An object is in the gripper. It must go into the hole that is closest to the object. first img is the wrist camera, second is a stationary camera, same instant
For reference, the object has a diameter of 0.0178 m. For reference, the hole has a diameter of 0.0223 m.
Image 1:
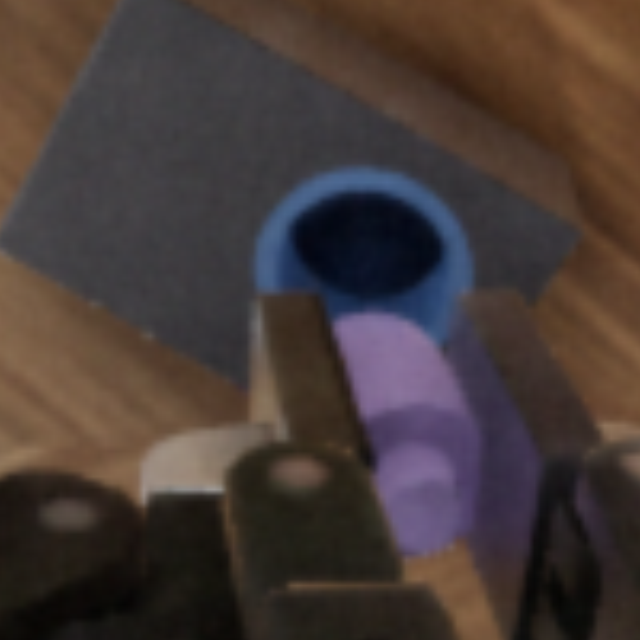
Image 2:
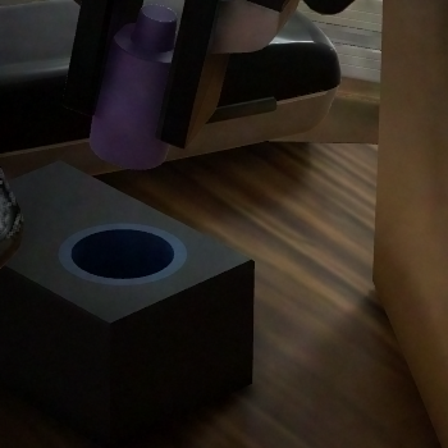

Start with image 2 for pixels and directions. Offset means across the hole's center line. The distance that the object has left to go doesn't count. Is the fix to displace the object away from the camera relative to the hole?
Yes
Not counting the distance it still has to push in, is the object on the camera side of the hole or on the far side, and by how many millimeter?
On the camera side, 3 mm.
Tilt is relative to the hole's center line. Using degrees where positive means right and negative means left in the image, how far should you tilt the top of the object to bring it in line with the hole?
-11.4°
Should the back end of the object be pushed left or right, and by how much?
Left, 11.4°
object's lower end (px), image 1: (368, 380)
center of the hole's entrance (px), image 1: (362, 274)
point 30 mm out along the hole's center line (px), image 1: (349, 370)
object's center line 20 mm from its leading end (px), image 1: (398, 458)
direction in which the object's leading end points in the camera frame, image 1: [0.06, -0.36, 0.93]
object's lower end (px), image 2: (127, 149)
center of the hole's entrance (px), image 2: (122, 253)
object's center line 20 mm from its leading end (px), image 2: (146, 68)
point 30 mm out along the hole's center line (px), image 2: (122, 129)
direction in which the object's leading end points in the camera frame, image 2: [-0.24, 0.84, 0.49]
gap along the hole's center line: 27 mm
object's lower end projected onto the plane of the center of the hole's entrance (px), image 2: (127, 260)
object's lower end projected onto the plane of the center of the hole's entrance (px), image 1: (378, 293)
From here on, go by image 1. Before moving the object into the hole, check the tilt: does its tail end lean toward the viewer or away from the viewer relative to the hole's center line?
toward
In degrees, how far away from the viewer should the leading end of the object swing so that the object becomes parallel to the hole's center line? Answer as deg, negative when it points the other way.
-2.2
